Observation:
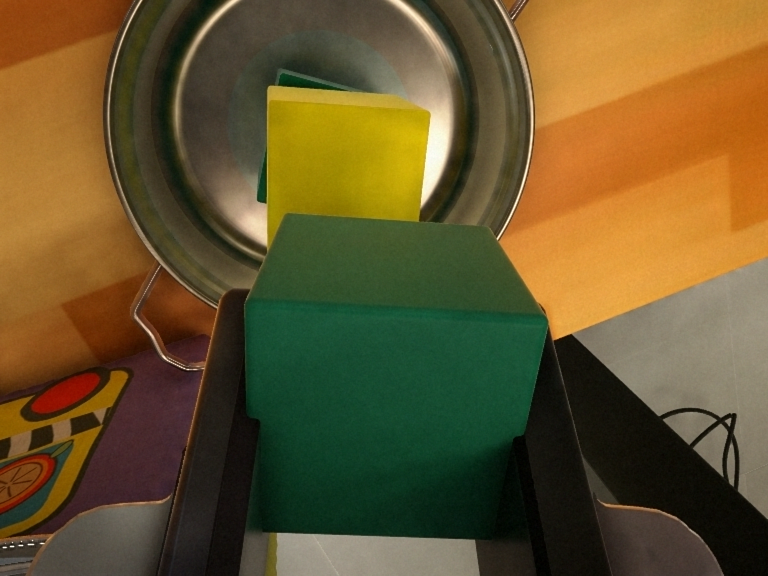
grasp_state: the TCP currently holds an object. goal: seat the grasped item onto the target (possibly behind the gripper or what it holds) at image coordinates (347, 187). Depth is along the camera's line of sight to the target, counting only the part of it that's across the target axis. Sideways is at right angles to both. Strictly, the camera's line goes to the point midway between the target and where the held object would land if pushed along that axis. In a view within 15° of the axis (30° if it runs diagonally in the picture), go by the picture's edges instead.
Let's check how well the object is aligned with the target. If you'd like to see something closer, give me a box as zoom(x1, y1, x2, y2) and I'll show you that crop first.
zoom(130, 0, 600, 470)
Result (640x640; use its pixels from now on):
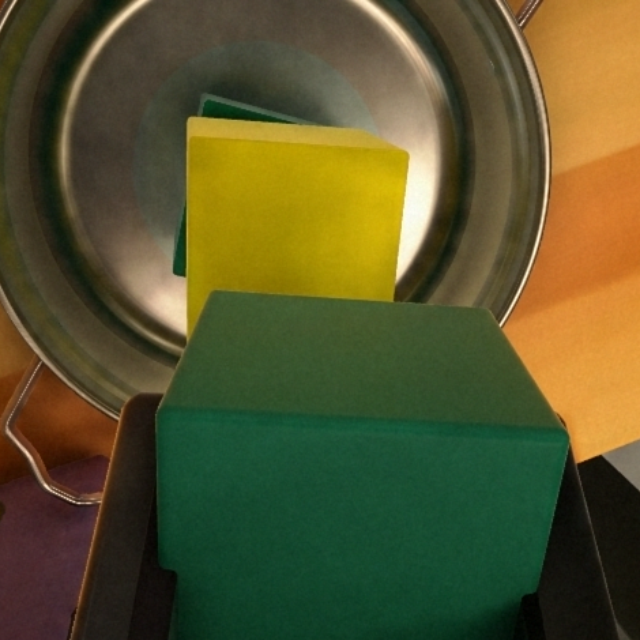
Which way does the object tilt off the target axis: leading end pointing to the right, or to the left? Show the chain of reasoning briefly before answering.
Leading end at (340, 423)
20 mm back along its center line: (346, 525)
If it were straight, that would be at (383, 523)
The difference has a component of 33.8 px to the left
At about 11.51 px/mm, that's 33.8 / 11.51 = 2.9 mm
Its tail end leans asin(2.9 / 20) = 8° that way, so its leading end points to the right
=> Right
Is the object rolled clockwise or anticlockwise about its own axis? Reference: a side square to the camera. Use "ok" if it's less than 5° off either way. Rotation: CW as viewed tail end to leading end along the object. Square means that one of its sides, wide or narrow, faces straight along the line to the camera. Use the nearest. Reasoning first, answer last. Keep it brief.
Across its leading end, its midline runs from (207, 416) to (471, 431)
Square to the camera, that would run from (208, 431) to (472, 416)
So it's rolled about 7° clockwise
=> Clockwise
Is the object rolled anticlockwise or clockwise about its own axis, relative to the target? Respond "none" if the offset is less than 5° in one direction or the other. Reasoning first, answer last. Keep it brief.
Across its leading end, its midline runs from (207, 416) to (471, 431)
Matched to the target, that would run from (207, 415) to (470, 432)
So it's rolled about 0°
=> none
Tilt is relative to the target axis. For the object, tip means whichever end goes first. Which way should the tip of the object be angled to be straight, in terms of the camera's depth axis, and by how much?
Toward the camera, 4°
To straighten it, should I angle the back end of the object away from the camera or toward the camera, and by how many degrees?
Away from the camera, 4 degrees
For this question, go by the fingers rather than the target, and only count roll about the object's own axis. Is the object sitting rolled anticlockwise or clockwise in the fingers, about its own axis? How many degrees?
1° clockwise
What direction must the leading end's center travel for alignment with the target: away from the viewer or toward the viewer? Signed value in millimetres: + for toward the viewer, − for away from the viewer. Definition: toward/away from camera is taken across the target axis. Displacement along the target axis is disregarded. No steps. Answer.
11.4
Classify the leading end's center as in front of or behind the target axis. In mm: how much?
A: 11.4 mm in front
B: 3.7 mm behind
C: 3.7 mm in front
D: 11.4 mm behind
D
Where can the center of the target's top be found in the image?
(296, 255)
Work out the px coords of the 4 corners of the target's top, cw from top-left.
(187, 134), (412, 150), (389, 357), (186, 354)
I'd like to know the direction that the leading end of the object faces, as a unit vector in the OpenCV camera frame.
[-0.03, -0.40, 0.91]
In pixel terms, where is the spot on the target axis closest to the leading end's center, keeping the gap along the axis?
(333, 319)
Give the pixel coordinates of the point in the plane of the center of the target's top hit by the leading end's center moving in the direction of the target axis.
(304, 338)
